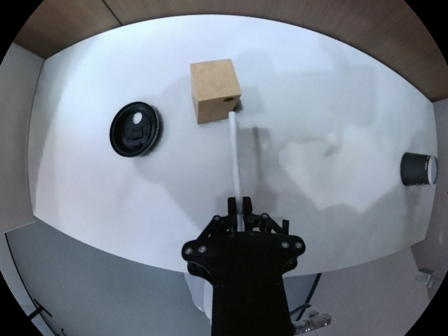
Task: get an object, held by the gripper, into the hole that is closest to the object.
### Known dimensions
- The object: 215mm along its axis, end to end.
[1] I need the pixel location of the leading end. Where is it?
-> (232, 112)
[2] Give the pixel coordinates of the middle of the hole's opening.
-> (228, 99)
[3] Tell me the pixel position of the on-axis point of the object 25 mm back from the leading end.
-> (233, 134)
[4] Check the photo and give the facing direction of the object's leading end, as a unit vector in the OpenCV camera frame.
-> [-0.06, -1.00, 0.04]
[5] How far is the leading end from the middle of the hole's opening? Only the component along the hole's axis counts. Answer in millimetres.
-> 13.4 mm
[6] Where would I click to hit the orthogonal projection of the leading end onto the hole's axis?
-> (231, 111)
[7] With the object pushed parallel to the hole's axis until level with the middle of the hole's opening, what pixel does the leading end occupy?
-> (229, 101)
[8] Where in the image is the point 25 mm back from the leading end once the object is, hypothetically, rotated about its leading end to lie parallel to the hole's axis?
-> (237, 134)
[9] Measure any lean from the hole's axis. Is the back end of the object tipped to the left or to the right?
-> left
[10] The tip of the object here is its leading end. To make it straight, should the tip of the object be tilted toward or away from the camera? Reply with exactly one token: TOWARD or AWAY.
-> TOWARD
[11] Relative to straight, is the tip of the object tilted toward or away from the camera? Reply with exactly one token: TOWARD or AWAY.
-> AWAY
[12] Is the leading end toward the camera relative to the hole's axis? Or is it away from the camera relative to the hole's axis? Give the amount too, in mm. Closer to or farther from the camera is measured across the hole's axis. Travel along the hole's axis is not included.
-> Can't tell exactly from this view: somewhere between 1.0 mm toward and 13.0 mm away. A closer look or another angle would help.
